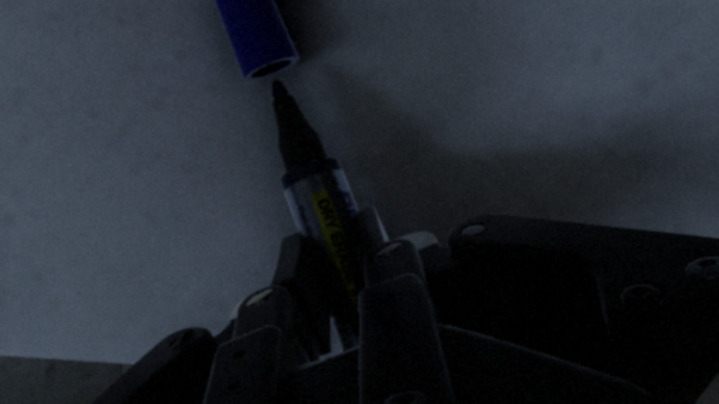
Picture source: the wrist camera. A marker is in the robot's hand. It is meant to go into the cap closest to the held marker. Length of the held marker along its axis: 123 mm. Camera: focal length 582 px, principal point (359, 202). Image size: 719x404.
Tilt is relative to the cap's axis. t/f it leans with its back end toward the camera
true

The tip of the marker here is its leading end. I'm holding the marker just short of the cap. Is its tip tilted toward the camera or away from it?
Away from the camera.

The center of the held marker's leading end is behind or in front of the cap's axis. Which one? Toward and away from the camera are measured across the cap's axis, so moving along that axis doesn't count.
in front

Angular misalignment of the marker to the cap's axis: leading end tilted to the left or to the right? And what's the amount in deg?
1° right

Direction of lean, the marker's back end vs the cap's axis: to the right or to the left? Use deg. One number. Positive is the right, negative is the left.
-1

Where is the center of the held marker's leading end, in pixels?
(275, 80)

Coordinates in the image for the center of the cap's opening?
(271, 68)

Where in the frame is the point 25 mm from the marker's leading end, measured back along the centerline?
(303, 154)

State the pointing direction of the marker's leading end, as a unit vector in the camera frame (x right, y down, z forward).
[-0.36, -0.92, 0.17]

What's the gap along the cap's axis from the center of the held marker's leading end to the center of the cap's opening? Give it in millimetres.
4.6 mm

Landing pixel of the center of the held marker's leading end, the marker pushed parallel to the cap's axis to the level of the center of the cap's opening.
(269, 66)

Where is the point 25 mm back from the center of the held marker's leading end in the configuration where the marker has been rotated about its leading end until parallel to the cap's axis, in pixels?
(306, 156)

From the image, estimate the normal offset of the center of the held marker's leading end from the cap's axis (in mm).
4.7
